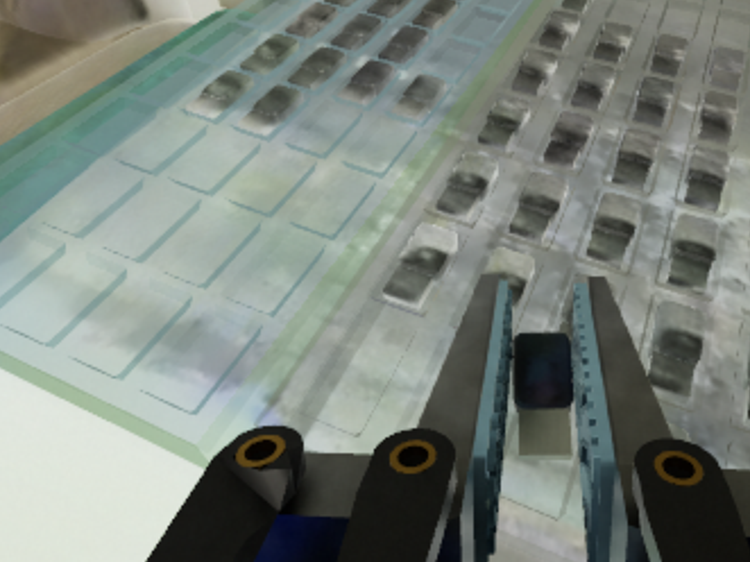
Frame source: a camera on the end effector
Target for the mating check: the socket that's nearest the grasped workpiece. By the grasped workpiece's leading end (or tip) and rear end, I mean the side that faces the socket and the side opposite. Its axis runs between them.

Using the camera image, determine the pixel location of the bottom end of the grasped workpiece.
(543, 398)

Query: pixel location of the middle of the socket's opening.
(545, 437)

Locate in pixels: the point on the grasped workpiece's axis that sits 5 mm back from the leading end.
(543, 391)

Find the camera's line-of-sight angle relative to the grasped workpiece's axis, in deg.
18.8°

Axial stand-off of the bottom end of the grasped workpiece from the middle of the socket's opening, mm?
14.1 mm

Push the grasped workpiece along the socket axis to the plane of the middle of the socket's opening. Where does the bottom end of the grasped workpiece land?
(538, 422)

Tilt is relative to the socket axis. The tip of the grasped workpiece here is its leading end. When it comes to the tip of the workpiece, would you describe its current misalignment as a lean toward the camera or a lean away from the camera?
Away

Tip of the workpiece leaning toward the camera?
No

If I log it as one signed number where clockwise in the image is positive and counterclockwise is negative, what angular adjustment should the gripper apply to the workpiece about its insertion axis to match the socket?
20.4°

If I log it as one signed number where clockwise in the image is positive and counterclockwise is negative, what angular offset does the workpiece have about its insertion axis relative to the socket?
-20.4°

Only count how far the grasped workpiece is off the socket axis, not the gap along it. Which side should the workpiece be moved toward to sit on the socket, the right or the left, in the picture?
right

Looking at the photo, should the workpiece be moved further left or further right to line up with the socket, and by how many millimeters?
Further right, 2.5 mm

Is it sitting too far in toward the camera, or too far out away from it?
Too far out away from it
